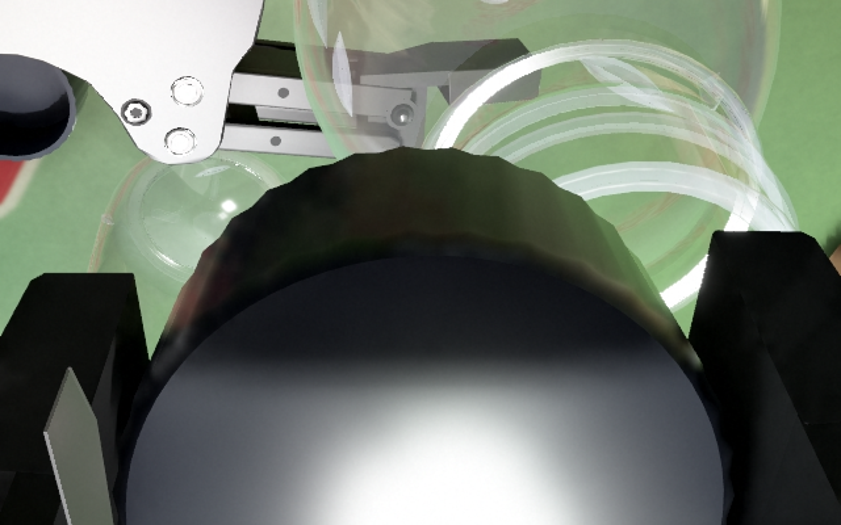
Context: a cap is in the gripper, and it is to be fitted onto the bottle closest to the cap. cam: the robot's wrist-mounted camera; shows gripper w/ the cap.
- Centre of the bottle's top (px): (624, 334)
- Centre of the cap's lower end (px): (418, 388)
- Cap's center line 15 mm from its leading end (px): (425, 502)
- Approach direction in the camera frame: [-0.04, -0.60, 0.80]
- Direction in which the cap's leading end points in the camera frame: [-0.04, -0.39, 0.92]
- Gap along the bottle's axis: 8 mm
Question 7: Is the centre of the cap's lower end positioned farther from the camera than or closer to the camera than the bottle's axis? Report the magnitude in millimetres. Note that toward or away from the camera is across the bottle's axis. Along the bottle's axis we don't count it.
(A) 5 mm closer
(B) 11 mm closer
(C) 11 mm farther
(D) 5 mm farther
A
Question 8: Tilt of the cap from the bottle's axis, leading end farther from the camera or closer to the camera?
Farther
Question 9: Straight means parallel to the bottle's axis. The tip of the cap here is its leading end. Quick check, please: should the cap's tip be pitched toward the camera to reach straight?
Yes
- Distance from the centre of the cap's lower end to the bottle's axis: 18 mm
